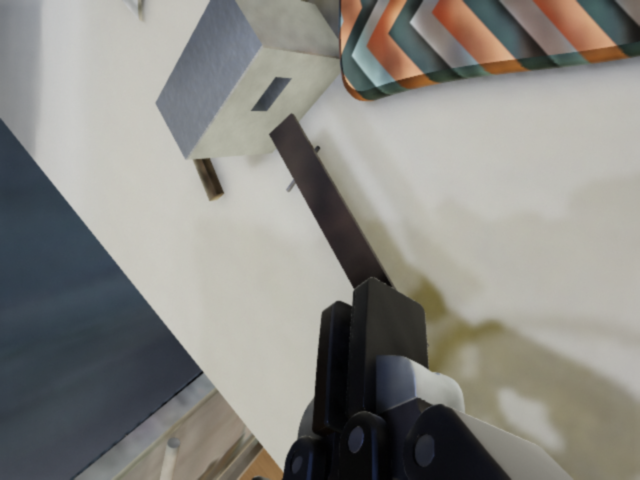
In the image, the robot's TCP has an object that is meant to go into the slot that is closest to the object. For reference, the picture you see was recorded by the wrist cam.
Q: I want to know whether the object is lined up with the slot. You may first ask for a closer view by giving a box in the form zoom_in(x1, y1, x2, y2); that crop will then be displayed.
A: zoom_in(210, 40, 380, 210)
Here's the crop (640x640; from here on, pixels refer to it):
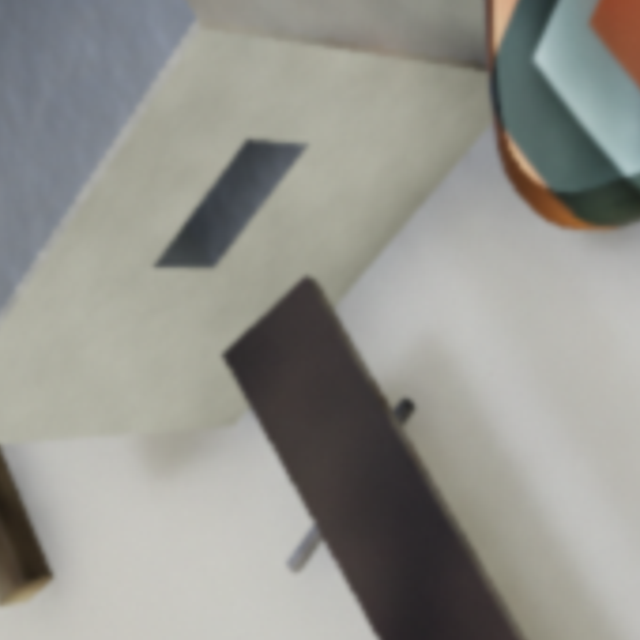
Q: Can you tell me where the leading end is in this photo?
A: (267, 315)
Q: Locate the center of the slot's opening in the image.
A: (229, 206)
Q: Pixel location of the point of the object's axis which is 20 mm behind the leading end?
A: (374, 500)
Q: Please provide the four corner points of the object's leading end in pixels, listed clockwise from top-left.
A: (218, 349), (305, 275), (317, 281), (230, 354)
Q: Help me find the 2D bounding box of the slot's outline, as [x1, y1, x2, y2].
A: [152, 139, 308, 268]
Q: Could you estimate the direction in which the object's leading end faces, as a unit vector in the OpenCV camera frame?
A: [-0.48, -0.85, 0.23]
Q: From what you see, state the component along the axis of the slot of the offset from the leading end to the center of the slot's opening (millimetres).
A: 10.6
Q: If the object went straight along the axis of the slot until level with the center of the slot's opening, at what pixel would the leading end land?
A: (211, 221)
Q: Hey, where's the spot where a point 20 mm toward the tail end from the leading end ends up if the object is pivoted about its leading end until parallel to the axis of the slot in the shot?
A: (378, 501)
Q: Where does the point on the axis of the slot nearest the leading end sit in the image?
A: (286, 300)
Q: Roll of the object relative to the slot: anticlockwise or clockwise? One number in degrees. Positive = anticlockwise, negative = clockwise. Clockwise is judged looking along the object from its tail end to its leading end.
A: -19
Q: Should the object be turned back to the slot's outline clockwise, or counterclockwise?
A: counterclockwise
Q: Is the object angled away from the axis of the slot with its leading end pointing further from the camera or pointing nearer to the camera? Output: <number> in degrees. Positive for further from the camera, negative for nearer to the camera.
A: +1
